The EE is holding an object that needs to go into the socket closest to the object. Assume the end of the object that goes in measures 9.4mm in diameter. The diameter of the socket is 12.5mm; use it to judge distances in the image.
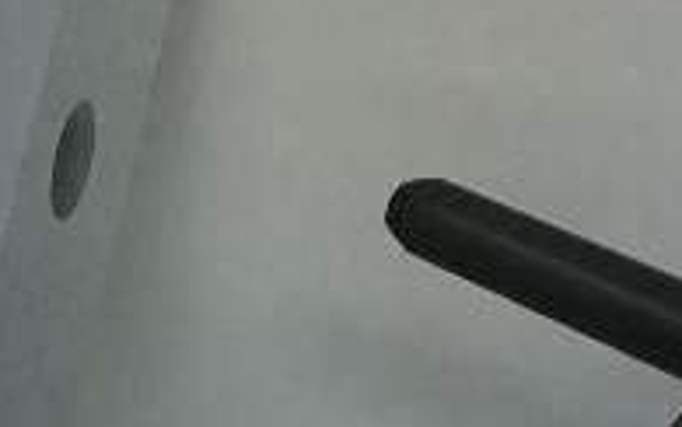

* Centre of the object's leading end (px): (390, 200)
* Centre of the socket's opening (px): (73, 160)
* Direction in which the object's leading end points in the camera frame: [-0.91, -0.37, 0.18]
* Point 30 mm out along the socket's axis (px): (359, 210)
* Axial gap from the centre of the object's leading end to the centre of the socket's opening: 33.0 mm
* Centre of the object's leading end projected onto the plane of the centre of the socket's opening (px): (76, 144)
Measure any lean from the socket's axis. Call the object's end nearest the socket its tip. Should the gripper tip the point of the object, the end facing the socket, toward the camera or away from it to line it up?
Toward the camera
